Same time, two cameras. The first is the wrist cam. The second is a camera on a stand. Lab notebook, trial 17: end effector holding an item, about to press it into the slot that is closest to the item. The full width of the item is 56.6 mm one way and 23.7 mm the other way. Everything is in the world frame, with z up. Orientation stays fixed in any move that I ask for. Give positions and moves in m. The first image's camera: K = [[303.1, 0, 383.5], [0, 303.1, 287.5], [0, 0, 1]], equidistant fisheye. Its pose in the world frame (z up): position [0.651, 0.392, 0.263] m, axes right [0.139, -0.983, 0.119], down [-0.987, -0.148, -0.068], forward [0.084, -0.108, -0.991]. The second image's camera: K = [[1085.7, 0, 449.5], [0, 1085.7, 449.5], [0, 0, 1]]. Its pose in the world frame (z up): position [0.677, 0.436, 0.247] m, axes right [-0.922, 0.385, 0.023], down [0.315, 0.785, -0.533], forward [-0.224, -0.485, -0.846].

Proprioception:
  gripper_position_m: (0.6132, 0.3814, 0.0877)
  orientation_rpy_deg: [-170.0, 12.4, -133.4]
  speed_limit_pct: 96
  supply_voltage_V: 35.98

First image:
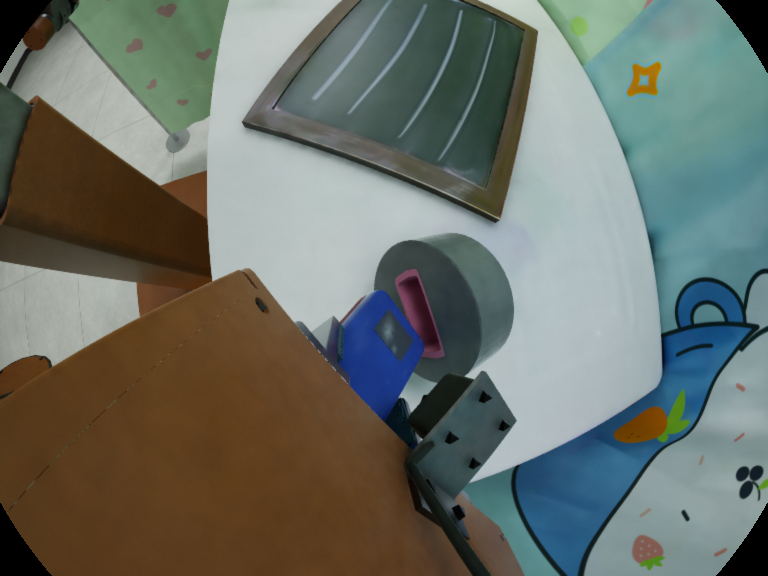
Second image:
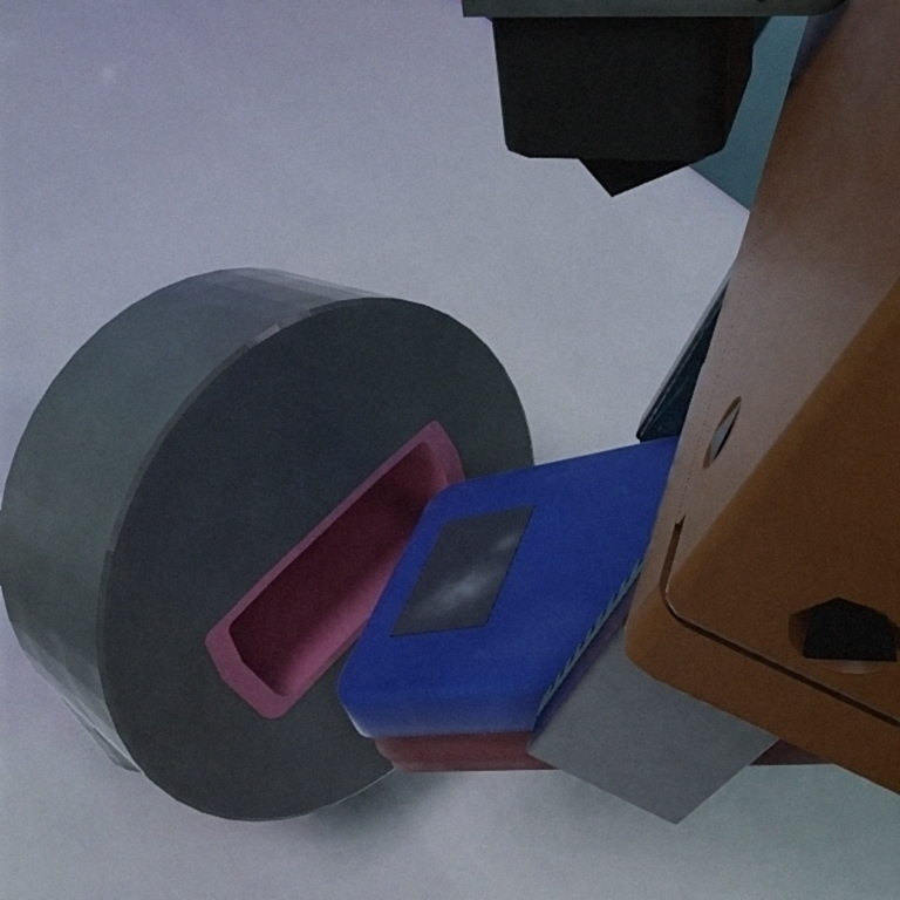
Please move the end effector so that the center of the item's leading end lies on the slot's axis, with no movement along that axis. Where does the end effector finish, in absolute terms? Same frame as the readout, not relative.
(0.6112, 0.3784, 0.0910)
